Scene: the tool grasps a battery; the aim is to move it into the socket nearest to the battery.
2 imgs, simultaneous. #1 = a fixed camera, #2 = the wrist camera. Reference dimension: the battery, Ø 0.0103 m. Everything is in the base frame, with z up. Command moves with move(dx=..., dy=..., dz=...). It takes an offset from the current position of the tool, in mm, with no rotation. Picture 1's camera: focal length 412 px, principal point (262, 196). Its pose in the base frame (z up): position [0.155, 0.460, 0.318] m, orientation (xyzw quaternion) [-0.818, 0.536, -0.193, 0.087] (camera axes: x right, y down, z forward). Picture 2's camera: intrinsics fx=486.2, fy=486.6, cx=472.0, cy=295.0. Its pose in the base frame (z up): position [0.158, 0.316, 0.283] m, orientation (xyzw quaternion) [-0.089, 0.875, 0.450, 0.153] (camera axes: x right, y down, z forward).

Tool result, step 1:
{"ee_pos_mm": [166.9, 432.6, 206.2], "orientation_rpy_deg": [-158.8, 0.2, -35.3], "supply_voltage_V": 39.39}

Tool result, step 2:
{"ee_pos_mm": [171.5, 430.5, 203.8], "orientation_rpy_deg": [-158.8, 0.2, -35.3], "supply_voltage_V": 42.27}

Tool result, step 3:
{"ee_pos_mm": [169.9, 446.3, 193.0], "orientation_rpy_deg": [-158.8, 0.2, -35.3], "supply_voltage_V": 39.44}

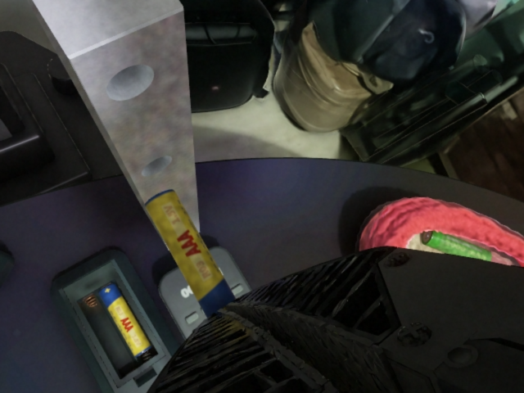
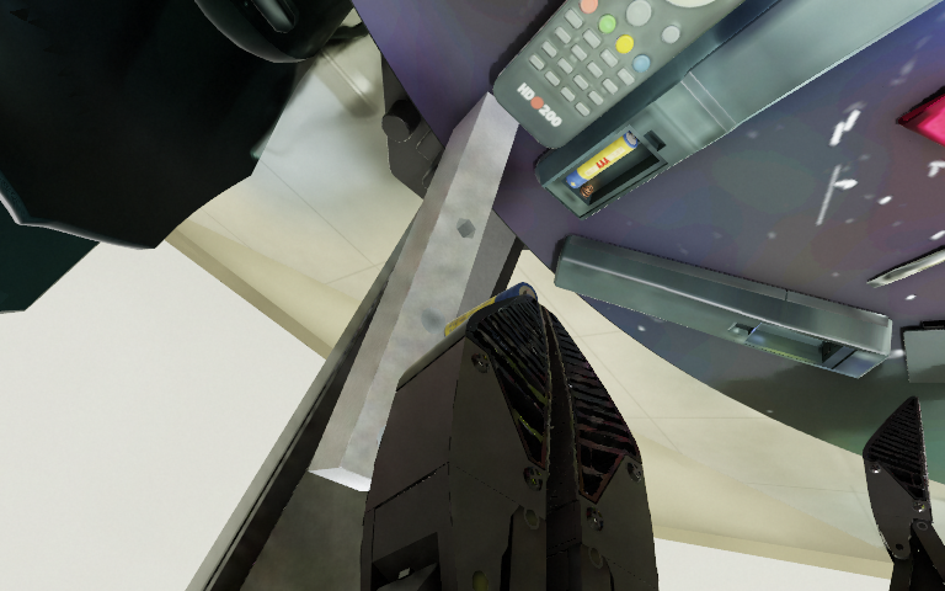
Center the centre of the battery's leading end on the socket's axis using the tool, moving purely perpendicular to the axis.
move(dx=5.1, dy=-3.5, dz=-7.0)

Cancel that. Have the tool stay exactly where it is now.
move(dx=0.0, dy=0.0, dz=0.0)

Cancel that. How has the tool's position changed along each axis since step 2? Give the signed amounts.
[-1.6, 15.8, -10.8]
